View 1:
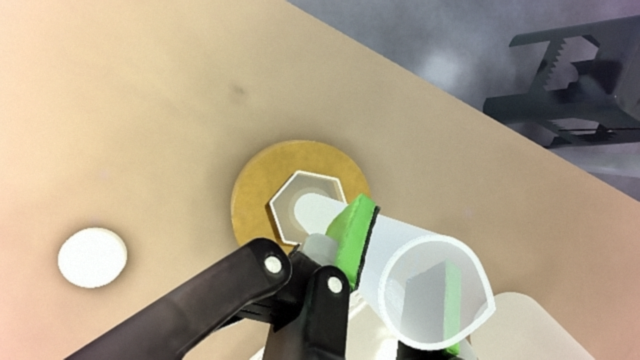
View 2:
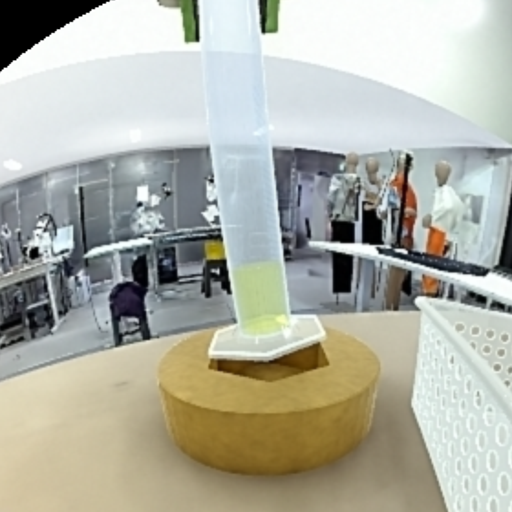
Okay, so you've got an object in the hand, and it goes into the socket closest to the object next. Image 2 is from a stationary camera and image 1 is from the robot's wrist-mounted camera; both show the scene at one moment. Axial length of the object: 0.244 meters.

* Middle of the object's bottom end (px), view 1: (310, 209)
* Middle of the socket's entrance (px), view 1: (305, 212)
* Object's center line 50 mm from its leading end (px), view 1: (319, 215)
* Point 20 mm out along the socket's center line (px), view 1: (310, 217)
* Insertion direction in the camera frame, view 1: [-0.26, -0.13, 0.96]
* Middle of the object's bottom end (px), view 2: (266, 337)
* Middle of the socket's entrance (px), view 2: (268, 352)
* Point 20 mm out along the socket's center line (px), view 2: (268, 321)
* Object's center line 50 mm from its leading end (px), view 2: (254, 257)
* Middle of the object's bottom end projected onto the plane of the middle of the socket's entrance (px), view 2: (266, 349)
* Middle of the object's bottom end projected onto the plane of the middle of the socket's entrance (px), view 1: (308, 208)

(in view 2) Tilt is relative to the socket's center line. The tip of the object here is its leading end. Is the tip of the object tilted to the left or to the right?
The tip is tilted to the right.

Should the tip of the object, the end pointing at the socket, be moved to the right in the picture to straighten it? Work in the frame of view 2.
No

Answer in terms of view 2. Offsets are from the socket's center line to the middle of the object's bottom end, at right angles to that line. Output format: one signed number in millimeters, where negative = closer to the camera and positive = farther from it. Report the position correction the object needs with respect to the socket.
-5.4

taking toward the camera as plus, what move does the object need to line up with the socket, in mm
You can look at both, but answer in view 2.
+5.4 mm
